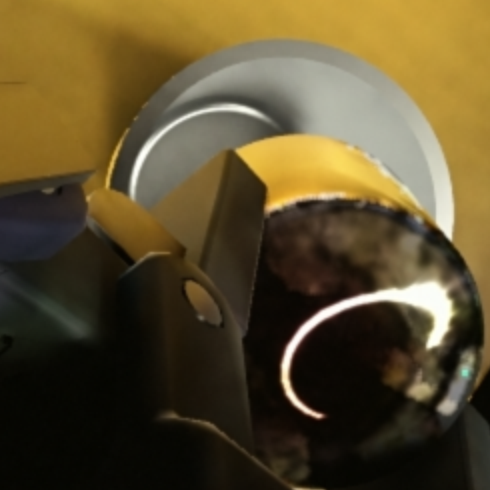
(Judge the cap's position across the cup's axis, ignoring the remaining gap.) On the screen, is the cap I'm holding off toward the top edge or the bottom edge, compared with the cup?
bottom

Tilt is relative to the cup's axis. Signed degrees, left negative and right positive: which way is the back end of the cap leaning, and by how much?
-2°

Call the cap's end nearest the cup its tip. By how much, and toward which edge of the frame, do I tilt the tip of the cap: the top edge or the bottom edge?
15° toward the bottom edge

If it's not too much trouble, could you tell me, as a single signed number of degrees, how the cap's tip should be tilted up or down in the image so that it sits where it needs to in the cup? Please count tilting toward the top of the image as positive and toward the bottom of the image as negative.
-15°

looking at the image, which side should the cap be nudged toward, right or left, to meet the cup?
right

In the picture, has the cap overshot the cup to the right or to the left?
It has overshot to the left.

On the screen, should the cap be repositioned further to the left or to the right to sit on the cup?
It should be repositioned further to the right.
